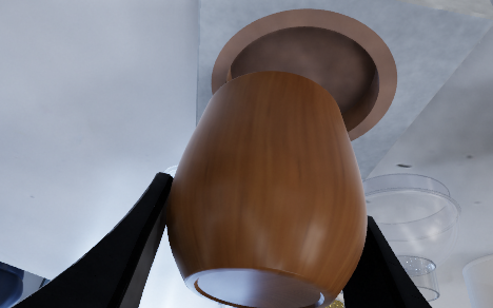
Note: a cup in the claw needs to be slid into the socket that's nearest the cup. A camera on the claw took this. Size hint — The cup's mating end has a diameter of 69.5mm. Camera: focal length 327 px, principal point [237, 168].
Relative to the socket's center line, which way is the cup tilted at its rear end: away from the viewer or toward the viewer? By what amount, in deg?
Toward, 1°
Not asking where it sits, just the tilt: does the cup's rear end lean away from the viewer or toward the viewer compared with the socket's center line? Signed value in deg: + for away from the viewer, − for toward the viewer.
-1
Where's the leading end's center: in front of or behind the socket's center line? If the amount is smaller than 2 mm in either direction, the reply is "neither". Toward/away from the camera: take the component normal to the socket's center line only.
Behind
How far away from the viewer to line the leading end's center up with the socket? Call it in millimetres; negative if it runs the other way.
-6.7
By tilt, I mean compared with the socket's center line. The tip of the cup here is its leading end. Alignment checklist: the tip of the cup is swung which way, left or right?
left
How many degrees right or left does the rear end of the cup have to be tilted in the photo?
2° left.
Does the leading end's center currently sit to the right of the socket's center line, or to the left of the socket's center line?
Left
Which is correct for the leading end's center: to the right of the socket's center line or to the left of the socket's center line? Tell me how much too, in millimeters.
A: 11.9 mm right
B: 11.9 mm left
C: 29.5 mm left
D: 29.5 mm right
B
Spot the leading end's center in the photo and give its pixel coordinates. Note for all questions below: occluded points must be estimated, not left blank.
[271, 125]
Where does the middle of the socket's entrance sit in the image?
[298, 96]
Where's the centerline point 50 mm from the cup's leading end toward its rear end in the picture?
[264, 216]
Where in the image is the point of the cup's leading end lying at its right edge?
[340, 129]
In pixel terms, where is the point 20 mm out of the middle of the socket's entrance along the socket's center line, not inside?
[297, 126]
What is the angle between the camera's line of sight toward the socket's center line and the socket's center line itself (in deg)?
42°
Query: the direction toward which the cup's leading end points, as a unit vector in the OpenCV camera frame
[0.12, -0.80, 0.59]
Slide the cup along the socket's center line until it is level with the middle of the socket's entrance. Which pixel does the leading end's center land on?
[274, 104]
